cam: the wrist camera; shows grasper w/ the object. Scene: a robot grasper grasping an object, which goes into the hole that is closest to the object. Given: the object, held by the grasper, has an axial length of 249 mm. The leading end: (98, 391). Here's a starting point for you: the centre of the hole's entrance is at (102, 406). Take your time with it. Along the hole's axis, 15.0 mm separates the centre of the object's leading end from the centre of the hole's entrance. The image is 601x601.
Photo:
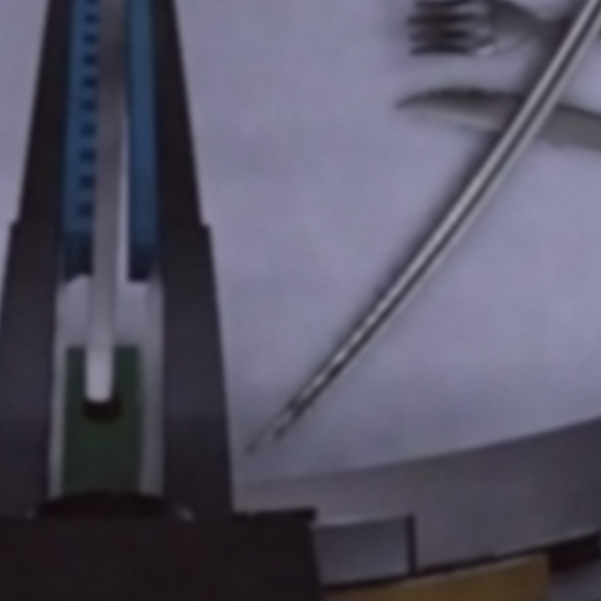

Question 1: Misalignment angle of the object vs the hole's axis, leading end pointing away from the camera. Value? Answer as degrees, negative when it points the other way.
3
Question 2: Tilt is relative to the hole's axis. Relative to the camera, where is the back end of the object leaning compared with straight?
Toward the camera
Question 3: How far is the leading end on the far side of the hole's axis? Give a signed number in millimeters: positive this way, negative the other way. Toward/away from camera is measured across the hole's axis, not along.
-5.0
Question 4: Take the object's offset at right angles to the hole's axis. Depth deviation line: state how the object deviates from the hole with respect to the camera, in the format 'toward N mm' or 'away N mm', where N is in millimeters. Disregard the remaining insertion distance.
toward 5.0 mm
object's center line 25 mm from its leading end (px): (100, 340)
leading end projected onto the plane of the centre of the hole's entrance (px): (101, 419)
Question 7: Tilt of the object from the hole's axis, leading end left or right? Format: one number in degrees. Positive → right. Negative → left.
-4
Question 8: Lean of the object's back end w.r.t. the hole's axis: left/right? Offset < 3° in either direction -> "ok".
right
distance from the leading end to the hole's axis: 5.0 mm
